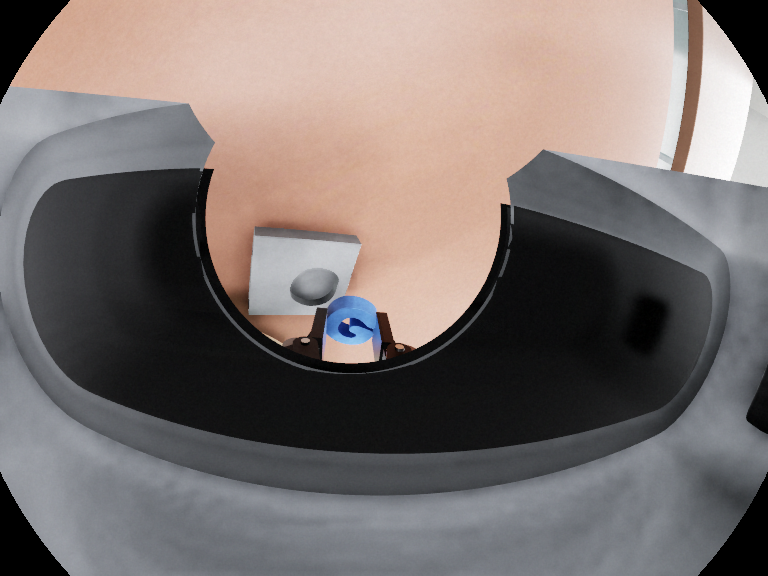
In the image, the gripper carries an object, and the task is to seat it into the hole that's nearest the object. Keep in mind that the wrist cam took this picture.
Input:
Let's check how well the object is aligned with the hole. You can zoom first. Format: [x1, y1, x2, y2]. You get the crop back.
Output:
[250, 200, 420, 370]
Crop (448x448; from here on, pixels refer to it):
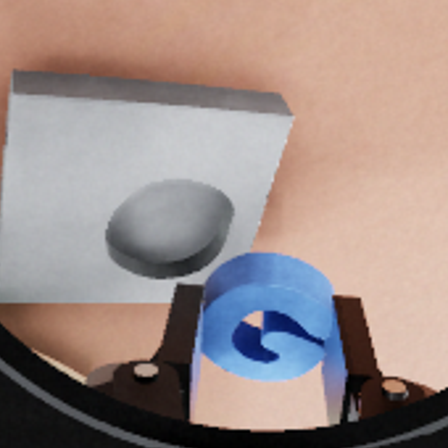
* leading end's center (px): (266, 300)
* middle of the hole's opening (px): (170, 230)
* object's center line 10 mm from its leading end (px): (265, 329)
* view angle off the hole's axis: 41°
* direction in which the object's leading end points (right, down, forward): [-0.07, -0.60, 0.79]
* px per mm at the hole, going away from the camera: 2.8
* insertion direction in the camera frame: [-0.36, -0.62, 0.69]
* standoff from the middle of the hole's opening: 34.7 mm
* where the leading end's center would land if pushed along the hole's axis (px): (230, 212)
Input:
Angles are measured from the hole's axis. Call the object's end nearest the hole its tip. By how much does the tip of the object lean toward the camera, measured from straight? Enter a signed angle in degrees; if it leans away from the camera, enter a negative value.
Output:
-7°
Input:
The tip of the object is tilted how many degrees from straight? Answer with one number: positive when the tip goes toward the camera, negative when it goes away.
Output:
-7°
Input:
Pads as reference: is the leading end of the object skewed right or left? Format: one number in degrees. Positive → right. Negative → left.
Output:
0
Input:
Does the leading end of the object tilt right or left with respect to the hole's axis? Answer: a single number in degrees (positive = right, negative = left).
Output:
17
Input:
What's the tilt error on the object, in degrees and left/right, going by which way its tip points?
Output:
17° right
